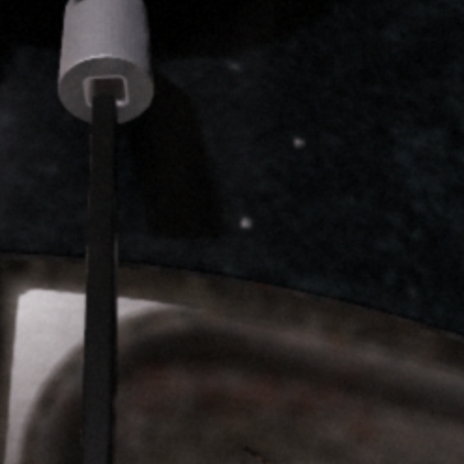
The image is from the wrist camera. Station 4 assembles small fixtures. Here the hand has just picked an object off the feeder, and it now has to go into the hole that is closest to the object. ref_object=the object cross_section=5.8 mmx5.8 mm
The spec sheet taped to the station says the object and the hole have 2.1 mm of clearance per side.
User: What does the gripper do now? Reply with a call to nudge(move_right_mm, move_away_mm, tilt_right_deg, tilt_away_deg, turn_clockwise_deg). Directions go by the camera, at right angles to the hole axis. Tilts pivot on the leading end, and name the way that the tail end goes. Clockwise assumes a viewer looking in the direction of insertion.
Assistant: nudge(0.3, 4.0, 0, 1, 5)
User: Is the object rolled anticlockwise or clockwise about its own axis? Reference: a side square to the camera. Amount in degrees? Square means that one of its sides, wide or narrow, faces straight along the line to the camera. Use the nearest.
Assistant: Hard to tell from this view: probably between 11 deg clockwise and 17 deg anticlockwise. A closer look or another angle would help.
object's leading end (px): (104, 102)
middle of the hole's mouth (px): (106, 91)
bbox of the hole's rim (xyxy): [85, 77, 126, 106]
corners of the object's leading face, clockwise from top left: (91, 95), (114, 92), (118, 109), (95, 112)
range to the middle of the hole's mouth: 20.6 cm
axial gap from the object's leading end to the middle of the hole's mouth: 12 mm
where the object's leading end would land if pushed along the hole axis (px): (104, 80)
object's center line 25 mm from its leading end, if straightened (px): (104, 157)
